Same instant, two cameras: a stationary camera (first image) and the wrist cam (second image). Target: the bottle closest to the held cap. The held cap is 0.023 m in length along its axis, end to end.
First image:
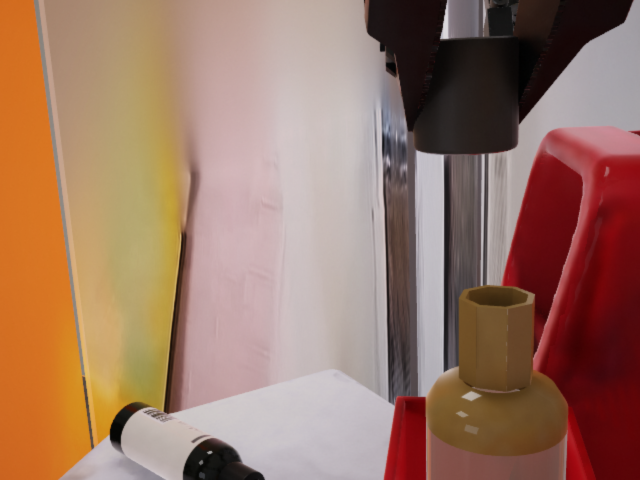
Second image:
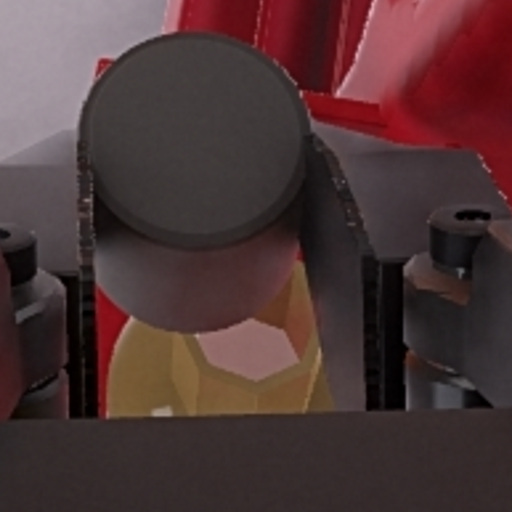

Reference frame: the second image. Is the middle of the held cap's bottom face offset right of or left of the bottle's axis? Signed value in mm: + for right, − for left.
-7.5

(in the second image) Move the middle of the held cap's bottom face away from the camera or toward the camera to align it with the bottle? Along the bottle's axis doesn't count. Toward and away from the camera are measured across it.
away

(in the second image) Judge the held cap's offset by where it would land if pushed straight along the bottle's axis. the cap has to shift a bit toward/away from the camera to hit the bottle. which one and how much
away, 4.4 mm

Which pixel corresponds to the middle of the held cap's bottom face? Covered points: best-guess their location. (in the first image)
[465, 149]

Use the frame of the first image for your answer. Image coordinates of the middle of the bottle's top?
[496, 296]

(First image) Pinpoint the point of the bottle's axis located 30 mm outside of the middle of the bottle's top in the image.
[498, 166]

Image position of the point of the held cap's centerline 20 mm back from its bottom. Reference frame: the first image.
[465, 53]

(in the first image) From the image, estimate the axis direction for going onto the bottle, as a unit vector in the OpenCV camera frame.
[0.04, 0.97, 0.24]

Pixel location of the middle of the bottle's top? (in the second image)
[251, 317]

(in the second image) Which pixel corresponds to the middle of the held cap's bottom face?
[189, 230]

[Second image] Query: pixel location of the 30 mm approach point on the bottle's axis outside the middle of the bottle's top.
[265, 215]

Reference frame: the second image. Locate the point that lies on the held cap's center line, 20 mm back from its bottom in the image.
[194, 147]

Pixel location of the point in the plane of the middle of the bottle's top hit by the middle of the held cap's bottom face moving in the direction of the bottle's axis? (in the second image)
[181, 347]

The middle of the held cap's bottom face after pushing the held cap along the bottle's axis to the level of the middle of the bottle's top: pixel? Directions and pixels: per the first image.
[465, 302]
